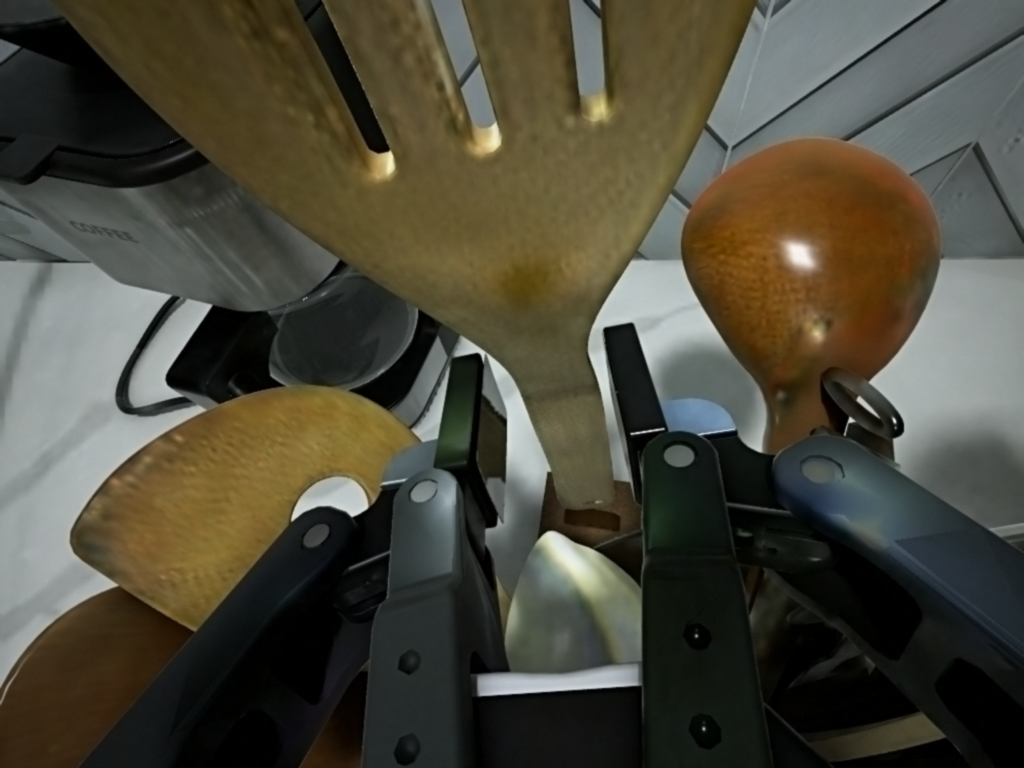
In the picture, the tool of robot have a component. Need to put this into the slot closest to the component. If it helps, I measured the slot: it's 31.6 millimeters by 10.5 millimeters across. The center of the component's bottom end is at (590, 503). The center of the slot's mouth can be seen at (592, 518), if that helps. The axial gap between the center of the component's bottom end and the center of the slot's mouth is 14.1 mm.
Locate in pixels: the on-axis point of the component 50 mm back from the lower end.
(583, 483)
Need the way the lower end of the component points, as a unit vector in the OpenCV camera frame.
[0.20, 0.40, 0.90]
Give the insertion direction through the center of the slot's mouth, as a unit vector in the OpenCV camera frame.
[0.12, 0.48, 0.87]
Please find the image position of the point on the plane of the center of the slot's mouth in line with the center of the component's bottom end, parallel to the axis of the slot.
(589, 510)
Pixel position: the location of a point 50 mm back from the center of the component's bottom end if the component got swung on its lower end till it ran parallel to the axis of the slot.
(592, 474)
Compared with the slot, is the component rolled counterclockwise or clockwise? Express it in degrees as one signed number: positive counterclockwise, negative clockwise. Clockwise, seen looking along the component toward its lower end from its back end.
14
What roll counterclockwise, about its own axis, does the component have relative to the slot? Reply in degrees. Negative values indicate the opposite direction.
14
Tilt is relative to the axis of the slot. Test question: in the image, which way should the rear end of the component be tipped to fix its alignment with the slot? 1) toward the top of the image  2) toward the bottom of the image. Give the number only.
1
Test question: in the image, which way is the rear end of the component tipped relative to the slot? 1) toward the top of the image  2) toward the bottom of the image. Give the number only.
2
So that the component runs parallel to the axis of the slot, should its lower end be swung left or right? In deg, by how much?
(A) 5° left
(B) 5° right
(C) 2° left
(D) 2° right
A
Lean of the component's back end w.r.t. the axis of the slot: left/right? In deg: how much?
left, 5°
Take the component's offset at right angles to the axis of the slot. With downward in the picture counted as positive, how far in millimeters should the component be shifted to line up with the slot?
+4.5 mm
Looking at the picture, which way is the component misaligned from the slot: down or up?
Up
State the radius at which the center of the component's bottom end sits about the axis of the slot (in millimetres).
4.6 mm
